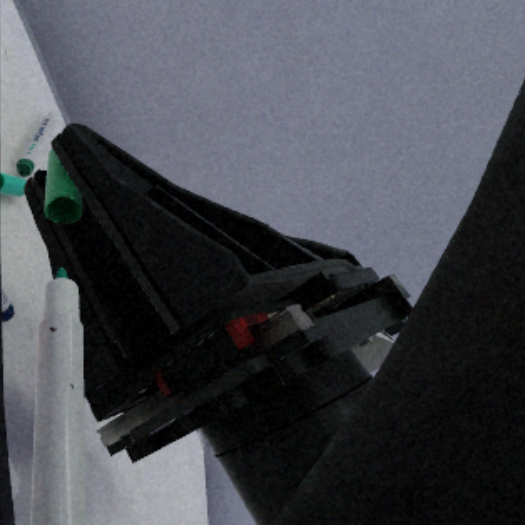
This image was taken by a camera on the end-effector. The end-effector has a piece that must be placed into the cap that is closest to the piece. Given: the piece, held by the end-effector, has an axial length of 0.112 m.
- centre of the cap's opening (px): x=63, y=210
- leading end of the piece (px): x=61, y=268
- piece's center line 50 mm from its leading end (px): x=59, y=444
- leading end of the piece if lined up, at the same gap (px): x=62, y=267
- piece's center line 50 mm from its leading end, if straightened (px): x=57, y=430
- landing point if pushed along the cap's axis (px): x=63, y=210
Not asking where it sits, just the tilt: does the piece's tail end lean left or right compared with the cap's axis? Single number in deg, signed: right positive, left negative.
+1
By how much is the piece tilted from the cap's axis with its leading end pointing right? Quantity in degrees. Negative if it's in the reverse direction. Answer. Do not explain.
-1
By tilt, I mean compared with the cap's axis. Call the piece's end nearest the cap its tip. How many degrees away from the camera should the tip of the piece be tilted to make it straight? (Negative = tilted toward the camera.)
10°
